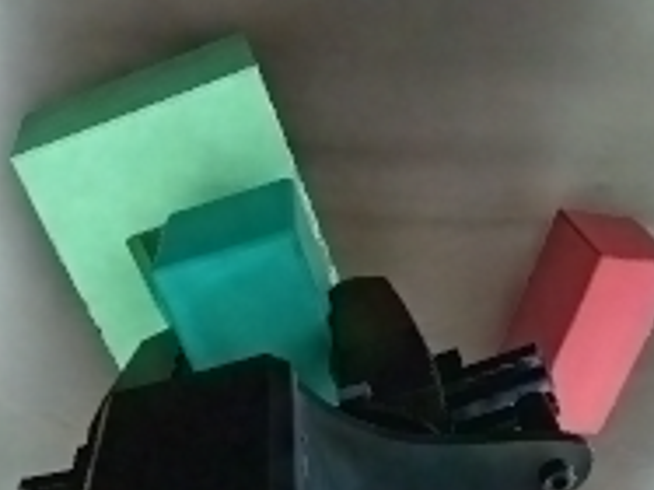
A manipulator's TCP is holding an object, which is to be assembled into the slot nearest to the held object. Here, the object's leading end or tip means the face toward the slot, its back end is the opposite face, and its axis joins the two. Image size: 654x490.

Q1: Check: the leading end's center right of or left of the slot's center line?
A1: right
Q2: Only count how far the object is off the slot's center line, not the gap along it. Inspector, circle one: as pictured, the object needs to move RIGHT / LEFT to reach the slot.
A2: Left
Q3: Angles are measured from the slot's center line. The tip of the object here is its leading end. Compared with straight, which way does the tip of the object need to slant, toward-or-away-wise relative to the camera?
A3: Toward the camera
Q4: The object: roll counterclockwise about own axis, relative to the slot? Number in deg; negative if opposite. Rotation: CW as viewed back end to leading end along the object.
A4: -1
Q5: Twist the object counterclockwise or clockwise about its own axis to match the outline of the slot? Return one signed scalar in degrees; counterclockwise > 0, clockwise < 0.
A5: 1
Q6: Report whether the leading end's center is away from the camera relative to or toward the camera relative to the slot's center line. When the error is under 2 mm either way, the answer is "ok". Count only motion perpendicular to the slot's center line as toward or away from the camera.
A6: toward
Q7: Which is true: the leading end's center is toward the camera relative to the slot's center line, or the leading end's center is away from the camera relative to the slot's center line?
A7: toward
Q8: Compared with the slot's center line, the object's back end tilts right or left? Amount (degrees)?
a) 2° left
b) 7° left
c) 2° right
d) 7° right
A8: b
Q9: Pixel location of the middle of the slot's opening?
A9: [229, 317]
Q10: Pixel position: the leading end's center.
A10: [273, 310]
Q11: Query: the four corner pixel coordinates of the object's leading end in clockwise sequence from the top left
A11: [165, 213], [292, 173], [373, 395], [257, 428]
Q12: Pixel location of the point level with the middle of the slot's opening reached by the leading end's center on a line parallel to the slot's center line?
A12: [264, 273]
